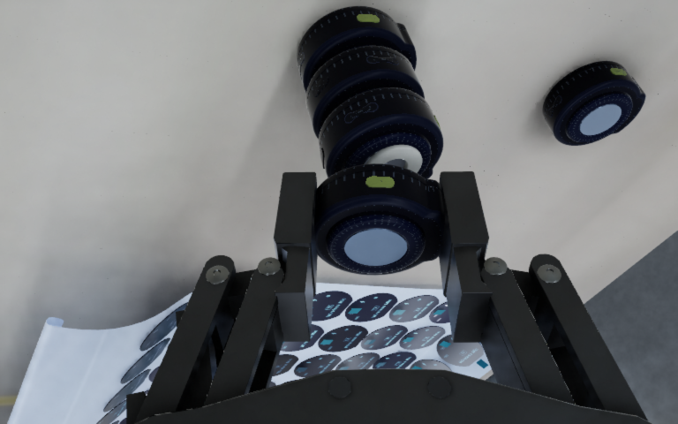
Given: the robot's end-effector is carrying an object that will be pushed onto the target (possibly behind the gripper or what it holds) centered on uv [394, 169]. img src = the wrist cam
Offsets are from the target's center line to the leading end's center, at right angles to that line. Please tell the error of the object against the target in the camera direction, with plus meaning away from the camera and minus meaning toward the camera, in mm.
+1 mm
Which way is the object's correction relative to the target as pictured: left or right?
Right
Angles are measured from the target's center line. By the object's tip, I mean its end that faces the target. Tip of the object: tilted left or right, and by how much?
Right by 12.8°
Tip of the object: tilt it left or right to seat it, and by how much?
Left by 12.8°
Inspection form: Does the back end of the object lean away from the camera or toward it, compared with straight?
The back end leans 6.6° toward the camera.
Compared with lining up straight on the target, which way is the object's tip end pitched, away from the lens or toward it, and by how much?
Away from the lens, 6.6°
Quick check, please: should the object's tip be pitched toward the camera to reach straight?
Yes
